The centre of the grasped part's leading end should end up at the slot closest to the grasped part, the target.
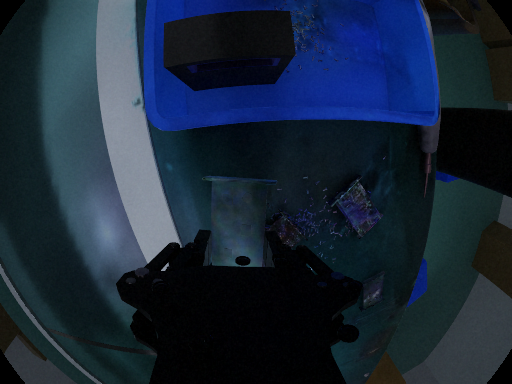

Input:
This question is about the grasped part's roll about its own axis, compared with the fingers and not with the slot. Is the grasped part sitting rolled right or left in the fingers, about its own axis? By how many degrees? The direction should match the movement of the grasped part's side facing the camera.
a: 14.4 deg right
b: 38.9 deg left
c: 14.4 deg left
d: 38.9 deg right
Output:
c
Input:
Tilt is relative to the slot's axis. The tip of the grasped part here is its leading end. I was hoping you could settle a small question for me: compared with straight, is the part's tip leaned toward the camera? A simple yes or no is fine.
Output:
No
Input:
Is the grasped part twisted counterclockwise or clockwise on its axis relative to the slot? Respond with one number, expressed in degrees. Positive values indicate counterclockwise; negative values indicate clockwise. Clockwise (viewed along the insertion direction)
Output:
12.1
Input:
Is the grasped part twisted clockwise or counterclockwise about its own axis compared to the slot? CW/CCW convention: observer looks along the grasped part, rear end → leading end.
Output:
counterclockwise
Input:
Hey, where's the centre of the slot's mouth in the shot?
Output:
(233, 64)
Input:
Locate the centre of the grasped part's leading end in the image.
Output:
(239, 178)
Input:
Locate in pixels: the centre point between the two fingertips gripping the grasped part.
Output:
(237, 241)
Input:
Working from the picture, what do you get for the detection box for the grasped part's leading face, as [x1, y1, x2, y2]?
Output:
[202, 175, 277, 181]
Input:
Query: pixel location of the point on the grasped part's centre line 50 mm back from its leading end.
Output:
(237, 253)
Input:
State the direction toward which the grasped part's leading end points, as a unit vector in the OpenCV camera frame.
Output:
[0.05, -0.99, -0.16]
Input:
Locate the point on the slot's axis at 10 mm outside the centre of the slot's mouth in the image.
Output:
(234, 79)
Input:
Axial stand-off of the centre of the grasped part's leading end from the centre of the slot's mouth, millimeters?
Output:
69.6 mm
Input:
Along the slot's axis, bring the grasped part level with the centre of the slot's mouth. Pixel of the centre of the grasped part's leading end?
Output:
(230, 64)
